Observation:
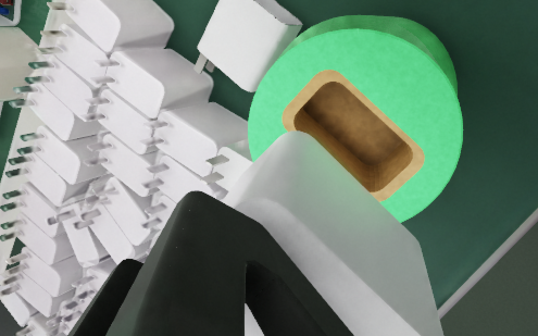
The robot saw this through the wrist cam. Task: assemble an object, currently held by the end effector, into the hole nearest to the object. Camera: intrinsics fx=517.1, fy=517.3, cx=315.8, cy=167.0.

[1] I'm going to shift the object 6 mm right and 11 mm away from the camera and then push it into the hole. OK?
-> Not yet. Swing the object's rear end 6° away from the camera, pivoting on its leading end. Roll it 2° counterclockwise, as seen from its rear end. Then make that move, and slide it straight in.
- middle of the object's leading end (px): [329, 221]
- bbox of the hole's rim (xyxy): [287, 74, 419, 198]
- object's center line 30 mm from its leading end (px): [321, 275]
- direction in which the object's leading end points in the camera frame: [0.08, -0.28, 0.96]
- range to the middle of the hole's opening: 23.5 cm
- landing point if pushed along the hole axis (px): [342, 114]
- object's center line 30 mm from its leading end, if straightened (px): [320, 288]
